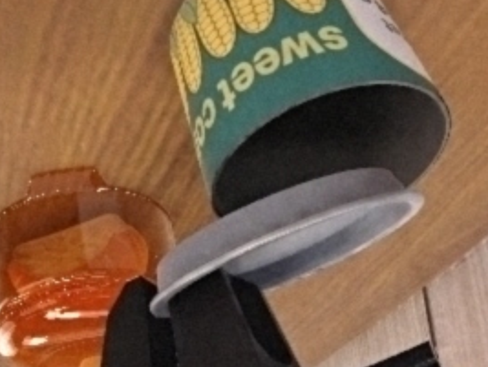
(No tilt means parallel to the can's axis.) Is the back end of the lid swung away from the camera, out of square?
Yes
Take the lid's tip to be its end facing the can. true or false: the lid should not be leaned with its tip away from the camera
false
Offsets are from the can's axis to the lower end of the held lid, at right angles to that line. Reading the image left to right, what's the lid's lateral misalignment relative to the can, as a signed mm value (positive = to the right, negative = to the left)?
-18.2 mm
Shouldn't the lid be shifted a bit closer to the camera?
No
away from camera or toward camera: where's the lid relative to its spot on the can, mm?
toward camera, 6.7 mm
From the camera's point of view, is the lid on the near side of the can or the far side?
The near side.
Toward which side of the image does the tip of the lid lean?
Left
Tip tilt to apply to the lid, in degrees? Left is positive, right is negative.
-3°
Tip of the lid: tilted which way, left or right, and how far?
3° to the left
